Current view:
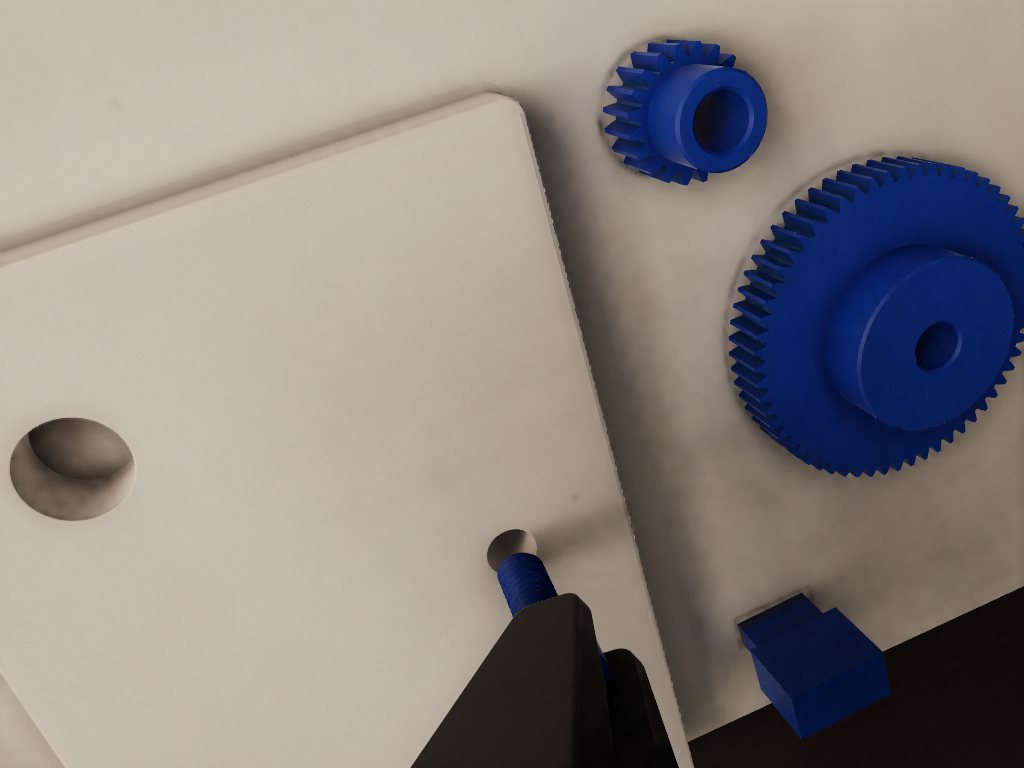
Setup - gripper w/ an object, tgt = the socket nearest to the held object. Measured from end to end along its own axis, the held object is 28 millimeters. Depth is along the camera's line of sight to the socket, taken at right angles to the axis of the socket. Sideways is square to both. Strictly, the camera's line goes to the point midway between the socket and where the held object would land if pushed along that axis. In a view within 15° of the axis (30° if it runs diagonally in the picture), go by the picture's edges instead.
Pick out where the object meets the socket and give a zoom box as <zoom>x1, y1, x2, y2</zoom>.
<zoom>450, 510, 560, 620</zoom>
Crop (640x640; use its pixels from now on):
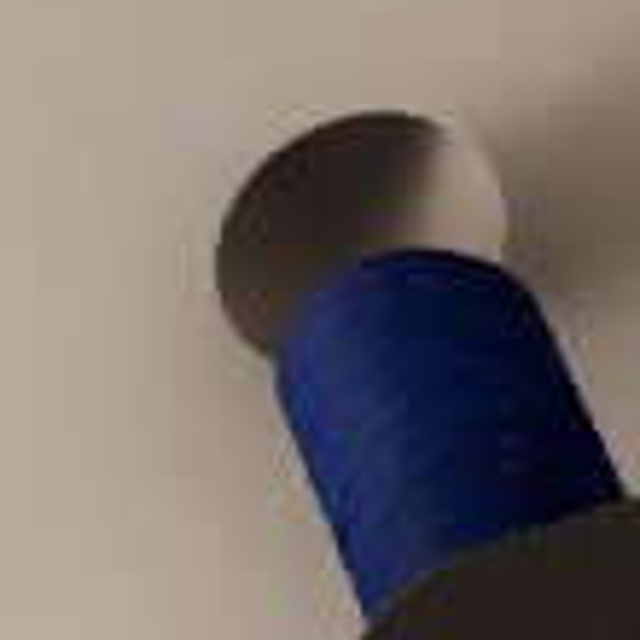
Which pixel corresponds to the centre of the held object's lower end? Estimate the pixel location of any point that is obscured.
[407, 352]
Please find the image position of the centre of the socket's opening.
[362, 246]
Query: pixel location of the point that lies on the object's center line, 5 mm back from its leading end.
[451, 453]
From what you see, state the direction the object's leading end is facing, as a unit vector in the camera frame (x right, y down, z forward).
[-0.25, -0.41, 0.88]
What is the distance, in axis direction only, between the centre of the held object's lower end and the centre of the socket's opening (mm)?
5.1 mm
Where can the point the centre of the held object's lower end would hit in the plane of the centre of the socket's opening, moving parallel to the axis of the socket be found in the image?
[359, 263]
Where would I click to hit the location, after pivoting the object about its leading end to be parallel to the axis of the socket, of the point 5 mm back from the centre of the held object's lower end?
[458, 444]
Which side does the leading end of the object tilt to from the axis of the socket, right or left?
right
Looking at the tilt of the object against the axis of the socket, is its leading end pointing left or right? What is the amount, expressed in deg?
right, 3.3°
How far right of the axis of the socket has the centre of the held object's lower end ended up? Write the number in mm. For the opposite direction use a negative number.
-0.3
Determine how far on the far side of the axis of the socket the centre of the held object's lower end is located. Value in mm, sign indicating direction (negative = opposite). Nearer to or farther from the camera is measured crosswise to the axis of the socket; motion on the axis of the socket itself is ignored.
0.5
